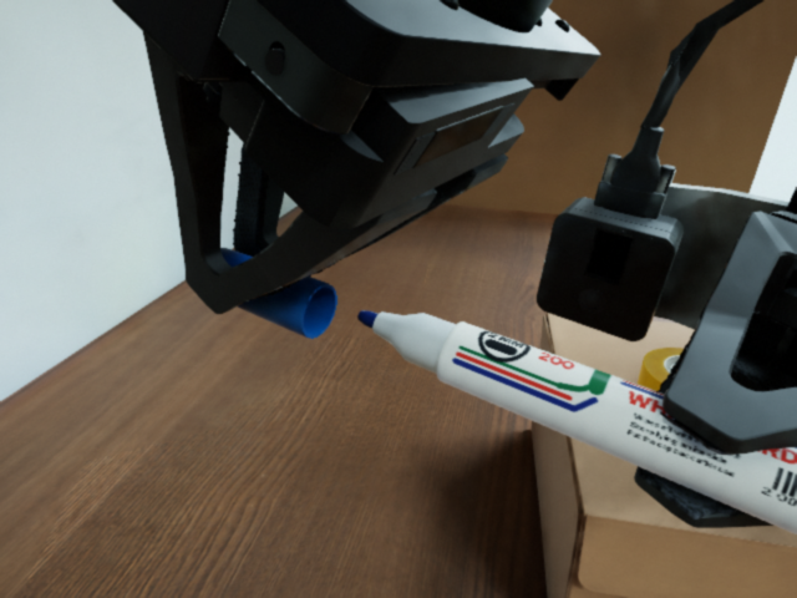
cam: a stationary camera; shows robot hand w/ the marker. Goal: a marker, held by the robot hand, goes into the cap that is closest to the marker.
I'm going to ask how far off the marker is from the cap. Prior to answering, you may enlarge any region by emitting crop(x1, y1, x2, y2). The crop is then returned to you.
crop(240, 190, 460, 410)
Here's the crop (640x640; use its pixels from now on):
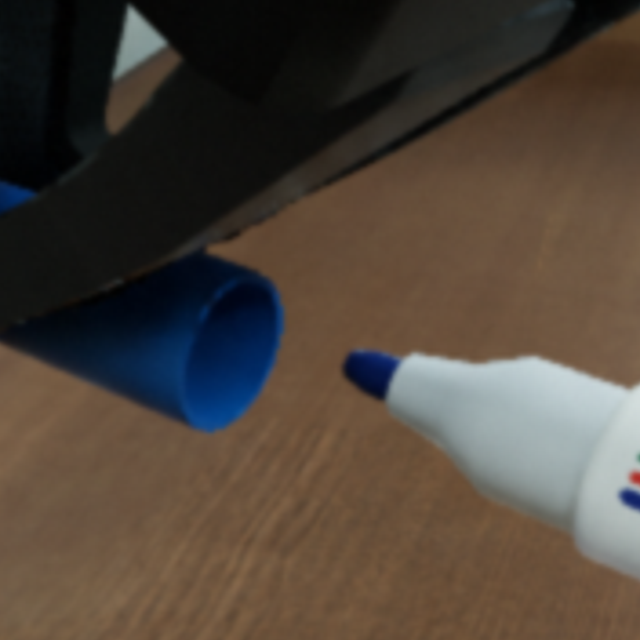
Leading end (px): (344, 361)
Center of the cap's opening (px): (232, 352)
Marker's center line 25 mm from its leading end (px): (589, 458)
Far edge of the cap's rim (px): (268, 366)
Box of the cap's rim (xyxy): [184, 281, 277, 422]
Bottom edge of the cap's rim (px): (204, 422)
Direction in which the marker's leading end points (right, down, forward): [-0.85, -0.31, 0.42]
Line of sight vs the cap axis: 58 deg
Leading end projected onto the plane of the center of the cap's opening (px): (264, 330)

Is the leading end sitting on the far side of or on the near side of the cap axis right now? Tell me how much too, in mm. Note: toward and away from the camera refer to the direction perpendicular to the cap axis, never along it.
Far side, 3.6 mm

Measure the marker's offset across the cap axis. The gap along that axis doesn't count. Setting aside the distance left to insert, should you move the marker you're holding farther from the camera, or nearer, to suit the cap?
Nearer
